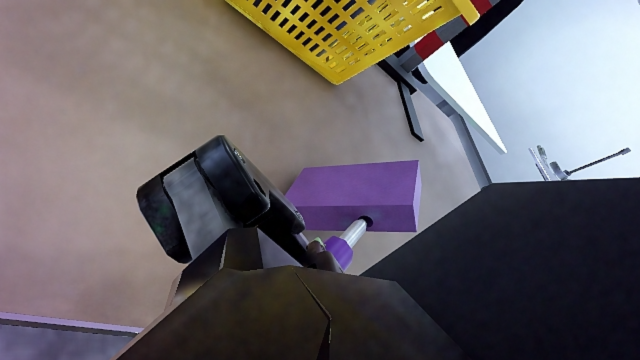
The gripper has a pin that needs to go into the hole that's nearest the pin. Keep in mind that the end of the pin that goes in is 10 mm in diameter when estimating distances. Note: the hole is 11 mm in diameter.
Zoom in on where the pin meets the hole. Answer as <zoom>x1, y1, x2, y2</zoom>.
<zoom>310, 180, 410, 280</zoom>
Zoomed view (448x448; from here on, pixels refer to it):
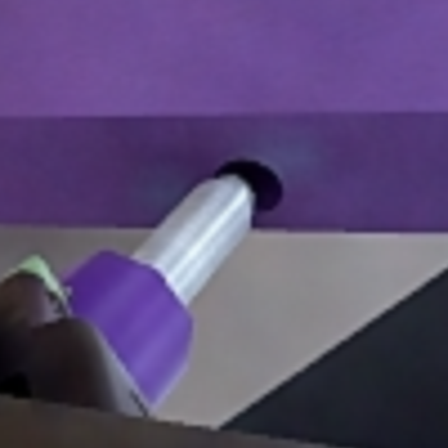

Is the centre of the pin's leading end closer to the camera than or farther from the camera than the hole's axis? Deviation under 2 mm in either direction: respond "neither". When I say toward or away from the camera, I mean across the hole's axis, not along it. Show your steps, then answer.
Leading end at [235, 193], hole at [248, 186]
Gap along the axis ≈ 6.0 mm
Pushed straight in, it lands at [243, 168]
Its miss has a component of 15.5 px closer to the camera
Scale that way ≈ 4.73 px/mm
Offset = 15.5 / 4.73 = 3.3 mm
So: closer

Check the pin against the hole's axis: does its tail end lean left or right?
left

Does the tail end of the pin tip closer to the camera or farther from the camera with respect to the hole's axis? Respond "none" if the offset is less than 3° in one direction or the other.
closer
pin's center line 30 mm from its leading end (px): [148, 292]
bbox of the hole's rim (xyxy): [214, 159, 283, 213]
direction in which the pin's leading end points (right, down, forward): [0.51, -0.34, 0.79]
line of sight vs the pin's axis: 37°
